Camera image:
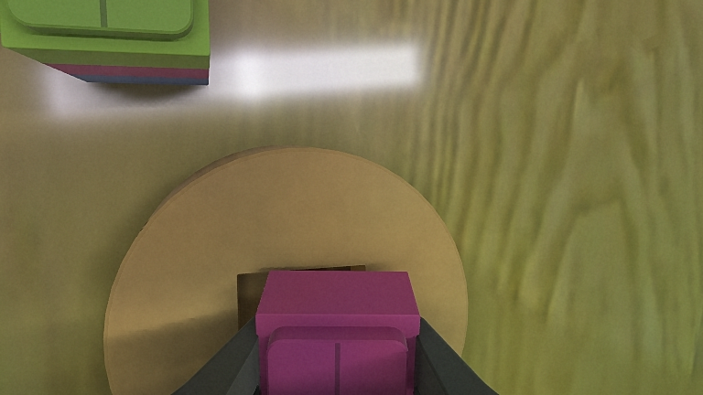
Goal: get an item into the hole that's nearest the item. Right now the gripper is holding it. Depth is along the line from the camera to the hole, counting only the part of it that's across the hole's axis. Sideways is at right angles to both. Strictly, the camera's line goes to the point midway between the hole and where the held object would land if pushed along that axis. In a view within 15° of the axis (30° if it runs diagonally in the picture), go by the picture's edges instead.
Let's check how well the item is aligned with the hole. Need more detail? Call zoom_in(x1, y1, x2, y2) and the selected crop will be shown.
zoom_in(160, 85, 470, 395)
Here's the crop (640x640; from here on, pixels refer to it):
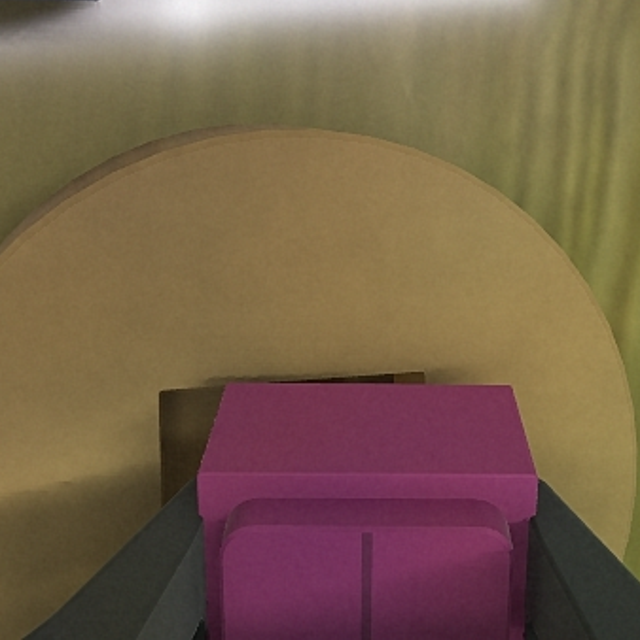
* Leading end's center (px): (368, 509)

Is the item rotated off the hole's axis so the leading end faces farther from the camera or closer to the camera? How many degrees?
2° closer
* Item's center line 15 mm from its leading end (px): (367, 591)
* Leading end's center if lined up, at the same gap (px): (313, 541)
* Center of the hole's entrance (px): (297, 509)

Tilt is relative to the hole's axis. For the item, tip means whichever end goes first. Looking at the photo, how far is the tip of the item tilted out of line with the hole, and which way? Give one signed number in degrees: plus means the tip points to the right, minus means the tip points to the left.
18°

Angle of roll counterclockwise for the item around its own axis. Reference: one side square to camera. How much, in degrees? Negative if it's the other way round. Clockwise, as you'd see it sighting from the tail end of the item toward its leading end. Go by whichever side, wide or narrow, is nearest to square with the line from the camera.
0
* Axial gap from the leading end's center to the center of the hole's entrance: 9.6 mm
